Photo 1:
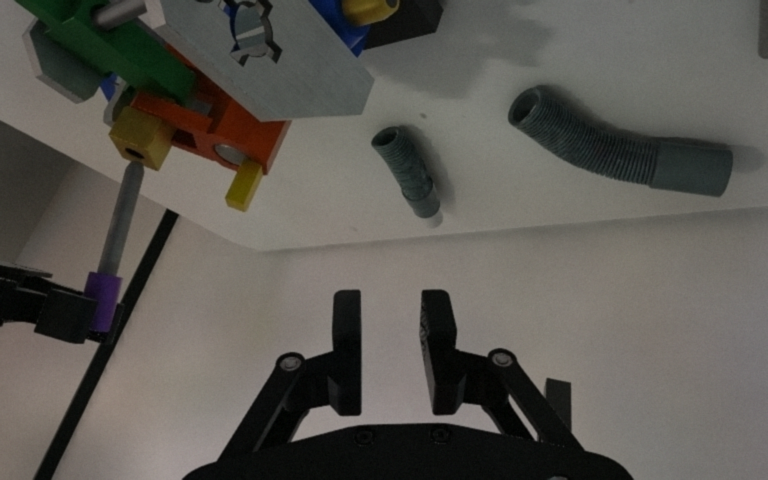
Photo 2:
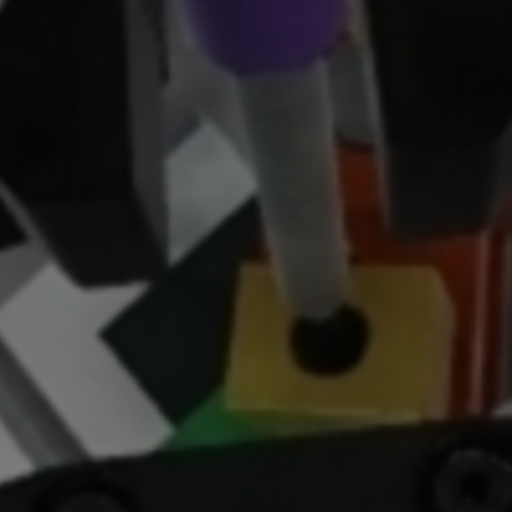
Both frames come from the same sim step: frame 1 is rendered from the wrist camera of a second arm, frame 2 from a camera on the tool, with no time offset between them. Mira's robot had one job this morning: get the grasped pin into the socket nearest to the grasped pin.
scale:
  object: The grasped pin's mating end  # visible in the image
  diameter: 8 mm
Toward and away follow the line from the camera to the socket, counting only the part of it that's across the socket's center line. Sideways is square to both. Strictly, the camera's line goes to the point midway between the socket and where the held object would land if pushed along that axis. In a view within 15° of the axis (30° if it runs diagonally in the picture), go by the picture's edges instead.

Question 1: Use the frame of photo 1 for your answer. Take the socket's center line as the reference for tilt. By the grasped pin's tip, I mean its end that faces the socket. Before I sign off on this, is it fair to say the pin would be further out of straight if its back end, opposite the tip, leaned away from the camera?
Yes

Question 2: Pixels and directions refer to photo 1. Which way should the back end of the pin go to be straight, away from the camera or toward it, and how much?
Toward the camera, 5 degrees.

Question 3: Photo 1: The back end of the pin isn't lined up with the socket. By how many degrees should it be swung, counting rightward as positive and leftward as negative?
-11°

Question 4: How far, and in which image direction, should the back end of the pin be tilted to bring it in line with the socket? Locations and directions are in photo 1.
11° to the left

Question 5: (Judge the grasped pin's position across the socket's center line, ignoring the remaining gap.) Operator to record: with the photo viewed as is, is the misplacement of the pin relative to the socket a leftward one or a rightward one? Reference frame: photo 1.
Rightward

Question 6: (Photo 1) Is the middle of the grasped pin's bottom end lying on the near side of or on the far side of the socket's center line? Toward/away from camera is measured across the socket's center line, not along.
near side
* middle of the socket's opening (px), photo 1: (134, 153)
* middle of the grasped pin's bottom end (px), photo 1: (137, 162)
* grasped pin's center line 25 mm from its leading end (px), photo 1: (122, 215)
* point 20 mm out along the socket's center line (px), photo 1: (113, 191)
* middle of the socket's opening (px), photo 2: (328, 337)
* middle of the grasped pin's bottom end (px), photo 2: (316, 300)
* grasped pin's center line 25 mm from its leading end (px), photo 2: (297, 188)
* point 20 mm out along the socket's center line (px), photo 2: (283, 282)
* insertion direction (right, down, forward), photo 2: [0.27, 0.30, 0.91]
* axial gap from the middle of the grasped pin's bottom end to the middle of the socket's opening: 3.5 mm
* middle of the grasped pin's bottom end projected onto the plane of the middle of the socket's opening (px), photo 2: (324, 309)
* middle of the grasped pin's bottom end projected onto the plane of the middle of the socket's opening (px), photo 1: (141, 155)
